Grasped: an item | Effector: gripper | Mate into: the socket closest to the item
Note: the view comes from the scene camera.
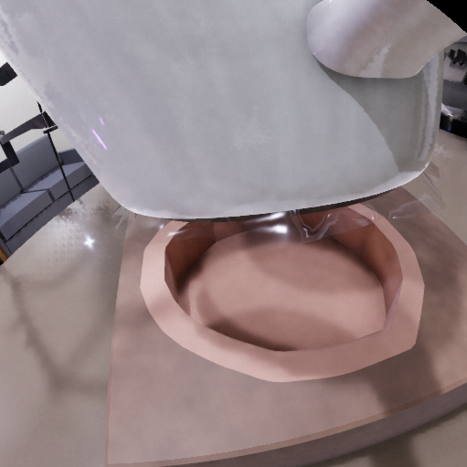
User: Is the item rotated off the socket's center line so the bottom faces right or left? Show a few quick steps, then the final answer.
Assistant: Bottom at (271, 156)
30 mm back along its center line: (236, 37)
If it were straight, that would be at (255, 34)
The difference has a component of 19.6 px left
At about 4.86 px/mm, that's 19.6 / 4.86 = 4.0 mm
Its tail end leans asin(4.0 / 30) = 8° that way, so its bottom points right
=> right
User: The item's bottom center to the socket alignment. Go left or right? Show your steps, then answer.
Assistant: Bottom at (271, 156), socket at (286, 245)
Gap along the axis ≈ 32.9 mm
Pushed straight in, it lands at (275, 259)
Its miss has a component of 10.5 px left
Scale that way ≈ 3.13 px/mm
Offset = 10.5 / 3.13 = 3.4 mm
=> right
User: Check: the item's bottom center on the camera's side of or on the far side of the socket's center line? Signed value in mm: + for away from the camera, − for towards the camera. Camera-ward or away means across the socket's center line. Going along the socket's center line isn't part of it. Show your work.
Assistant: Bottom at (271, 156), socket at (286, 245)
Gap along the axis ≈ 32.9 mm
Pushed straight in, it lands at (275, 259)
Its miss has a component of 14.7 px towards the camera
Scale that way ≈ 1.93 px/mm
Offset = 14.7 / 1.93 = 7.6 mm
=> -7.6
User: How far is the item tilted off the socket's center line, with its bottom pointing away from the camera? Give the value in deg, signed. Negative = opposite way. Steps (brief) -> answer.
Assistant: If it were straight, the item would be seen about 71° from end-on
It's seen about 74° from end-on
Its tail end leans 74 - 71 = 3° away from the camera, so its bottom points towards the camera
=> -3
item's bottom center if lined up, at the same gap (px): (284, 147)
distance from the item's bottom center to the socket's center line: 8.3 mm
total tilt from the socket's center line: 8°
